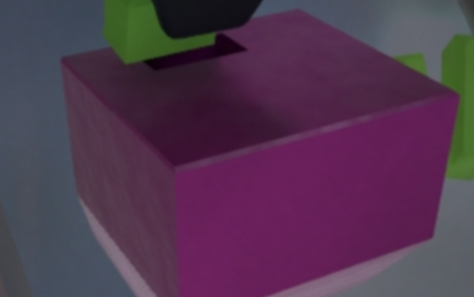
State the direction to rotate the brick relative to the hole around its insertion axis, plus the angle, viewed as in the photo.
clockwise, 2.6°
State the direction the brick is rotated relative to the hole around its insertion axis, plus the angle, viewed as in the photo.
counterclockwise, 2.6°
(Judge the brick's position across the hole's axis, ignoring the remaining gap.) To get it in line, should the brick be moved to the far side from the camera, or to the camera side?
To the far side from the camera, 5.2 mm.
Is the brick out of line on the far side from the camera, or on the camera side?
On the camera side, 5.2 mm.
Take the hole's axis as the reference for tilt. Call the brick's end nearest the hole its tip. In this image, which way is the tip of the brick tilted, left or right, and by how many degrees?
Left, 7.0 degrees
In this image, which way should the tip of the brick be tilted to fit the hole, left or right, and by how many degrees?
Right, 7.0 degrees
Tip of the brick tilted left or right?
Left
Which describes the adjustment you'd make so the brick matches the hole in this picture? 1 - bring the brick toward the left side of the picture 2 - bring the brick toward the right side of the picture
2
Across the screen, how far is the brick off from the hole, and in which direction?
5.0 mm to the left
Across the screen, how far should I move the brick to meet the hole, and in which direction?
5.0 mm to the right
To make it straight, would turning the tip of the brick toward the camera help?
Yes
